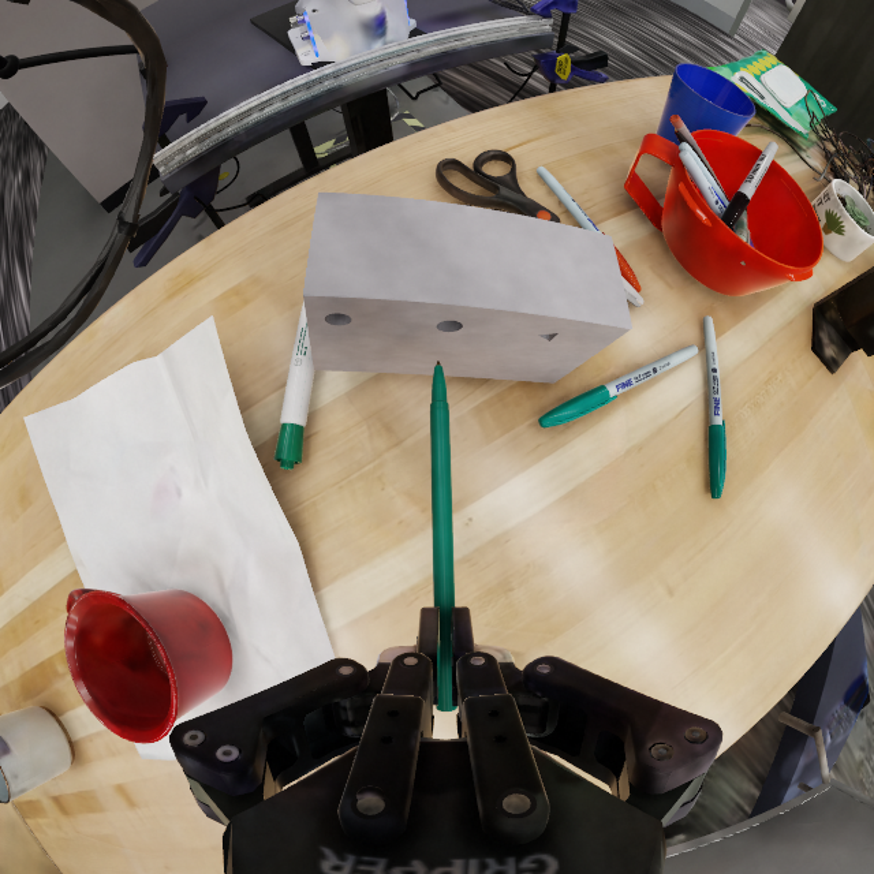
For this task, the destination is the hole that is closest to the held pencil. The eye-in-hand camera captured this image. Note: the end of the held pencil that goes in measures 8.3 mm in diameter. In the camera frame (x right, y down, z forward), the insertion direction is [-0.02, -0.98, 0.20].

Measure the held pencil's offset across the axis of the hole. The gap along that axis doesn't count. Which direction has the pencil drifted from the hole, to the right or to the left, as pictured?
It has drifted to the left.

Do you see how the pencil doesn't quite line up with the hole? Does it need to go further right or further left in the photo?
It needs to go further right.

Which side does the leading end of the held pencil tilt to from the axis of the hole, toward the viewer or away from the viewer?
away

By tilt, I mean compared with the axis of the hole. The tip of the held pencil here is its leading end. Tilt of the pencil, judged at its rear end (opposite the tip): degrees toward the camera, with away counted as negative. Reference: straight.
7°

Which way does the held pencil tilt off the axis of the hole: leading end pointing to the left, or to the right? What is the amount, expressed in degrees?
0°

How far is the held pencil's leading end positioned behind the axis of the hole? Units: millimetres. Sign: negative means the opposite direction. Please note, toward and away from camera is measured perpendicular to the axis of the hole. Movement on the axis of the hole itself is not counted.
-0.7
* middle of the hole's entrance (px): [449, 326]
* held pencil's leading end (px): [438, 360]
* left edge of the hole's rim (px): [436, 326]
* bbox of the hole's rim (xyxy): [436, 320, 462, 332]
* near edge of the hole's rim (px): [449, 320]
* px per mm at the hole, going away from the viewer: 0.9
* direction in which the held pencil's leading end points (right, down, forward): [-0.02, -0.95, 0.32]
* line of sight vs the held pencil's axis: 61°
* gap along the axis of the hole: 17.4 mm
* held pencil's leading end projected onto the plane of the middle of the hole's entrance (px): [437, 326]
